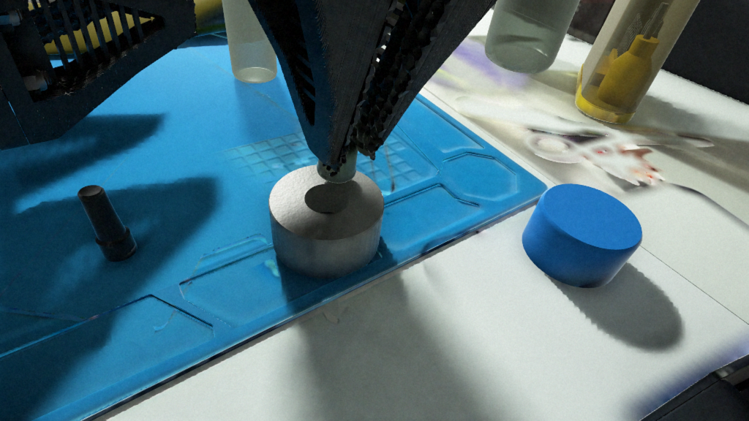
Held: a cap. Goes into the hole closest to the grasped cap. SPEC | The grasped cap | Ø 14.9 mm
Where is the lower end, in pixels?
[336, 169]

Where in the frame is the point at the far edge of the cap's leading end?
[336, 156]

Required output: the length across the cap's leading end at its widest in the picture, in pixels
40 px

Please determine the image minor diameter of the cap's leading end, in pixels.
26 px

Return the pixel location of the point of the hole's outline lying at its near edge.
[326, 214]

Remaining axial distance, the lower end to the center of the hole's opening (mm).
4.6 mm

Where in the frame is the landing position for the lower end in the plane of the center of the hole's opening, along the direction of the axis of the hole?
[336, 179]

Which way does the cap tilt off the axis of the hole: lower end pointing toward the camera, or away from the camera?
Away

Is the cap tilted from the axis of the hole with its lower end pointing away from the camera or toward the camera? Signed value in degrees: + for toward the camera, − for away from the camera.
-4

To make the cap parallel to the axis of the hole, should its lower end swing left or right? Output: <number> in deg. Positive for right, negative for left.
+3

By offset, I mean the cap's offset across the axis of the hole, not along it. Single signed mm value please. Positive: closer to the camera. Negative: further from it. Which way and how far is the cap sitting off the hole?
-11.3

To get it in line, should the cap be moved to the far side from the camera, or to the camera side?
To the camera side, 11.3 mm.
